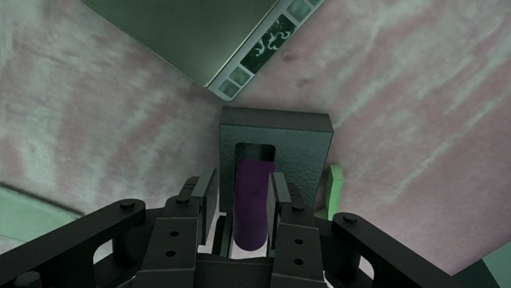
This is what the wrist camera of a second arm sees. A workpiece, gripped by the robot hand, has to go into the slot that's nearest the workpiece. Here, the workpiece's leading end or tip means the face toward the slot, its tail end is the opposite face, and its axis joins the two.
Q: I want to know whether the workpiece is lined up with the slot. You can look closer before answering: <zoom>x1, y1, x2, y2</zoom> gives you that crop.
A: <zoom>190, 100, 350, 260</zoom>
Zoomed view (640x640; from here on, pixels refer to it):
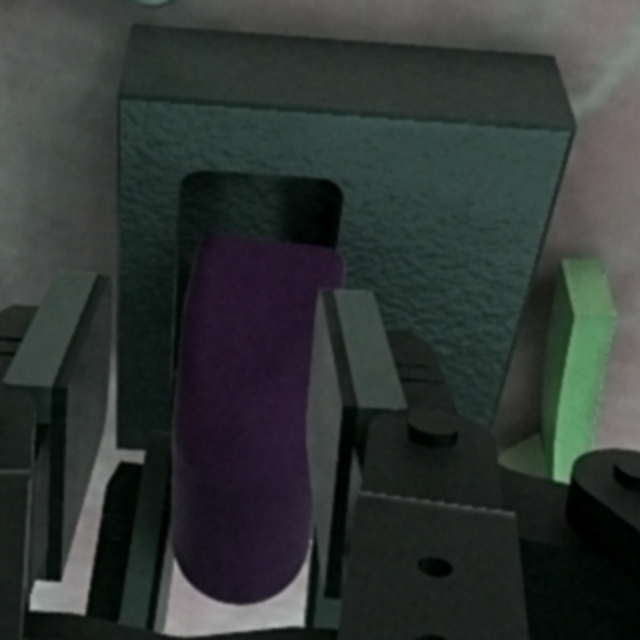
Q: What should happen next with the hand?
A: Swing the workpiece's tail end 5 degrees to the right and 4 degrees nearer to the camera, pivoting on its leading end. Shift the workpiece 3.0 mm to the left and 4.9 mm nearer to the camera. Then guide it straight in.
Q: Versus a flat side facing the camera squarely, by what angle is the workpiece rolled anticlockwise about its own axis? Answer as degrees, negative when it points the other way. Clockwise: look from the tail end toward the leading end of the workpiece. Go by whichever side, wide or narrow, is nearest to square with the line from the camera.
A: 3
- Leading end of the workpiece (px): (263, 354)
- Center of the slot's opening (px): (250, 307)
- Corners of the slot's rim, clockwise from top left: (178, 167), (346, 179), (310, 424), (168, 415)
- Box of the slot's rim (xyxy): [168, 167, 346, 424]
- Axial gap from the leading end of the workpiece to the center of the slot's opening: 8.1 mm
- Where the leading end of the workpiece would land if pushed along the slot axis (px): (264, 325)
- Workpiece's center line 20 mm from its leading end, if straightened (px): (261, 432)
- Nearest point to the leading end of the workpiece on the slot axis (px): (249, 335)
